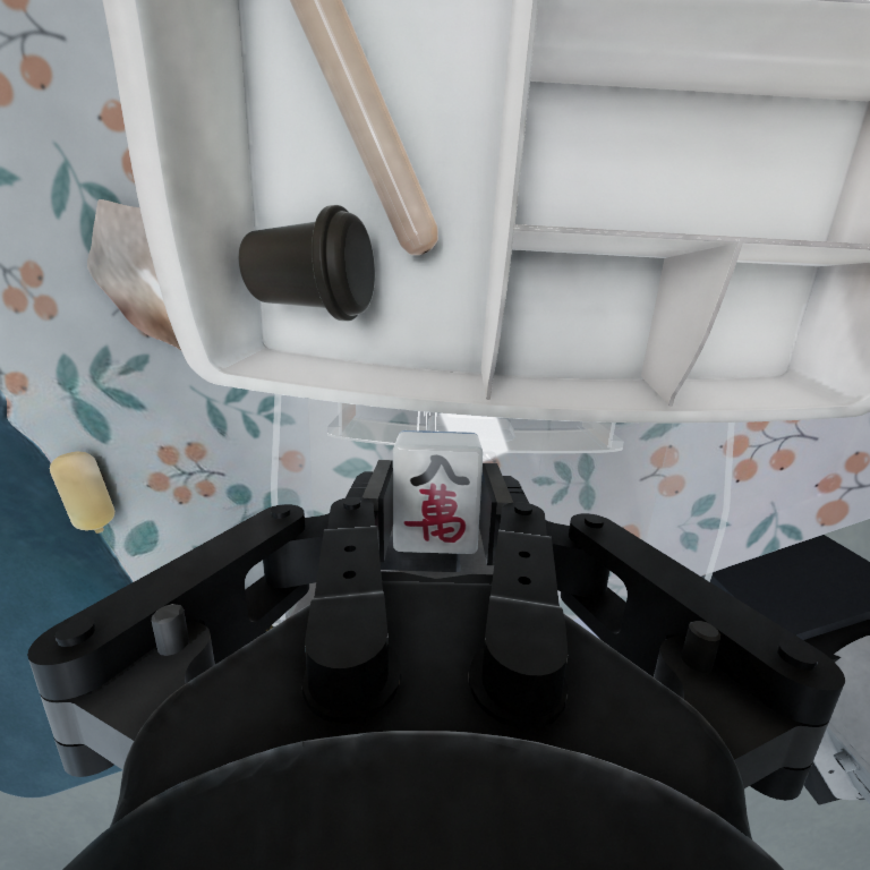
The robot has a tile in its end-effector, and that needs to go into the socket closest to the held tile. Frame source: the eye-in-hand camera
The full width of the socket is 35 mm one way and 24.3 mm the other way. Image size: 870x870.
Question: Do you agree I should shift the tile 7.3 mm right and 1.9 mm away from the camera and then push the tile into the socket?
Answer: Not yet. That move goes the wrong way. Move the tile 7.3 mm left and 1.9 mm away from the camera. Then push it straight in.

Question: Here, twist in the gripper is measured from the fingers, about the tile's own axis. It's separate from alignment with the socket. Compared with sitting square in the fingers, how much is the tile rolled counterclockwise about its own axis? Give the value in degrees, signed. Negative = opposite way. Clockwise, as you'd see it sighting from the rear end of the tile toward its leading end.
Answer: -0.4

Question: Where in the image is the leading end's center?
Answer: (435, 539)

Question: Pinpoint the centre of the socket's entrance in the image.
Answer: (417, 553)

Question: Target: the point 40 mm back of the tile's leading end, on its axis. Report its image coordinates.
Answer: (438, 445)

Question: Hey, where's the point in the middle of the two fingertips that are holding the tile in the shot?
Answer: (437, 491)

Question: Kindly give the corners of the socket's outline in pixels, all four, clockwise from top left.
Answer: (379, 536), (458, 538), (461, 572), (370, 569)

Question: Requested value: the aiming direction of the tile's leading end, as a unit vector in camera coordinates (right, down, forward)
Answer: [-0.02, 0.96, 0.27]

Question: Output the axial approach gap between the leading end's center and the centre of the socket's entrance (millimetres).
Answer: 7.6 mm

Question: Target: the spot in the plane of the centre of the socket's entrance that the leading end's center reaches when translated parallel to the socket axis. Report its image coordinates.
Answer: (435, 556)

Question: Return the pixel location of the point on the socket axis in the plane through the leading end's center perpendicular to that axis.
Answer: (417, 536)
